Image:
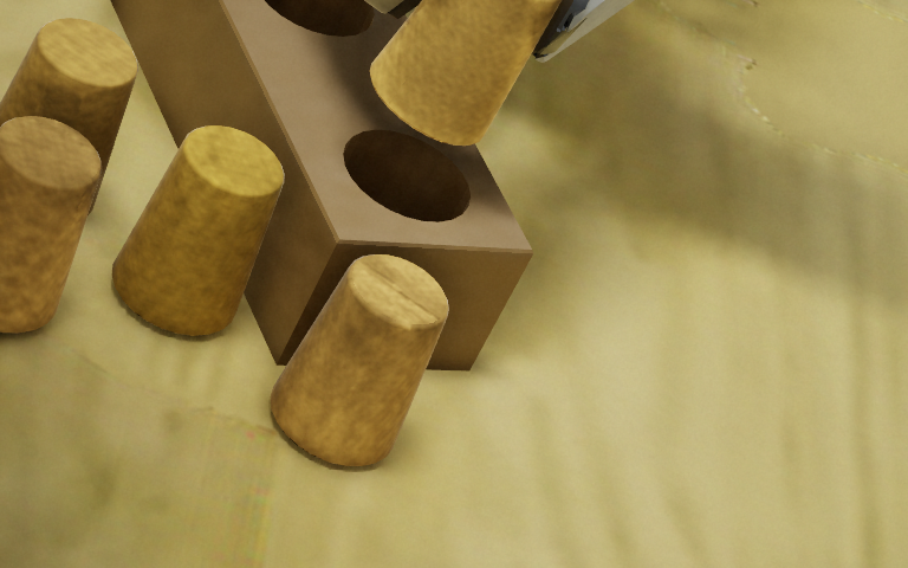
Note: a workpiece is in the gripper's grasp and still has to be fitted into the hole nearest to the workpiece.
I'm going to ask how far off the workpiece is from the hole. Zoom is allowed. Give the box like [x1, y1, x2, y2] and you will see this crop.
[200, 0, 580, 380]
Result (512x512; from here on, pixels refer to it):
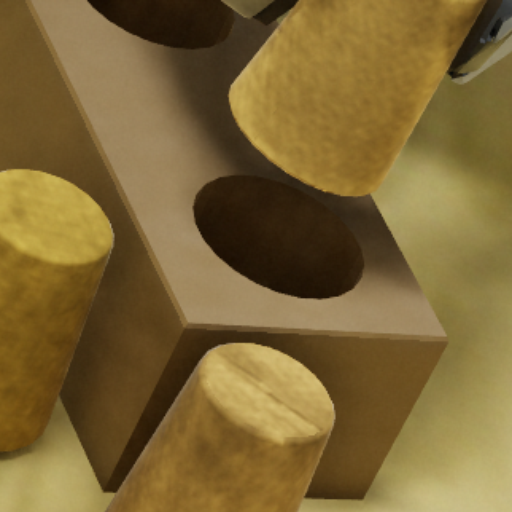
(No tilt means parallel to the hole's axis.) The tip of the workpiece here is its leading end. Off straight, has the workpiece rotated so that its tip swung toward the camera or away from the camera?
Toward the camera
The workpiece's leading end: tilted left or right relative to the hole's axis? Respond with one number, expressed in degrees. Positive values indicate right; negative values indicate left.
-7
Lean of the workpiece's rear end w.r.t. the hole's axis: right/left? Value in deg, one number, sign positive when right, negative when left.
7
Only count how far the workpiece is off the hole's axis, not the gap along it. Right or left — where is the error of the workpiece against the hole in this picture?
Left
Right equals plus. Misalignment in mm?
-2.7 mm
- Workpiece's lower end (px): (303, 139)
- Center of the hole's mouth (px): (279, 236)
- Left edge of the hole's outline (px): (196, 194)
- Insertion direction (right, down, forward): [-0.38, 0.72, 0.57]
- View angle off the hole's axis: 56°
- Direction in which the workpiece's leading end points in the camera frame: [-0.51, 0.72, 0.46]
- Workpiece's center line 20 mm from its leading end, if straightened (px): (365, 16)
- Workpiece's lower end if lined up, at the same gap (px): (323, 148)
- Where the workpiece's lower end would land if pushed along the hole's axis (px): (259, 227)
